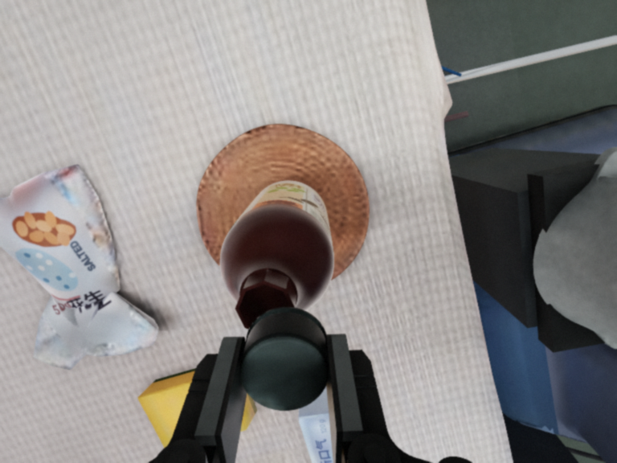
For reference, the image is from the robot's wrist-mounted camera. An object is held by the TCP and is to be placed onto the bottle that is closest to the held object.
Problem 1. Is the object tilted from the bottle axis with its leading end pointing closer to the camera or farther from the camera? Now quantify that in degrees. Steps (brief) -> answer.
Leading end at [286, 343]
10 mm back along its center line: [285, 360]
If it were straight, that would be at [285, 360]
The difference has a component of 0.3 px farther from the camera
At about 2.6 px/mm, that's 0.3 / 2.6 = 0.1 mm
Its rear end leans asin(0.1 / 10) = 1° that way, so its leading end points closer to the camera
=> 1° closer

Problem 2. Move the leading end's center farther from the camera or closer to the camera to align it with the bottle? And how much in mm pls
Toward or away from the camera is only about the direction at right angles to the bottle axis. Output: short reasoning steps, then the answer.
Leading end at [286, 343], bottle at [265, 308]
Gap along the axis ≈ 14.3 mm
Pushed straight on, it lands at [289, 324]
Its miss has a component of 11.0 px farther from the camera
Scale that way ≈ 2.27 px/mm
Offset = 11.0 / 2.27 = 4.8 mm
=> 4.8 mm closer
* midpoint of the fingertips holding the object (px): [285, 369]
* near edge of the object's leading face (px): [294, 307]
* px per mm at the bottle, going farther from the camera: 2.3
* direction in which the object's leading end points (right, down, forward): [-0.01, -0.27, 0.96]
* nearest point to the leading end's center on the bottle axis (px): [260, 326]
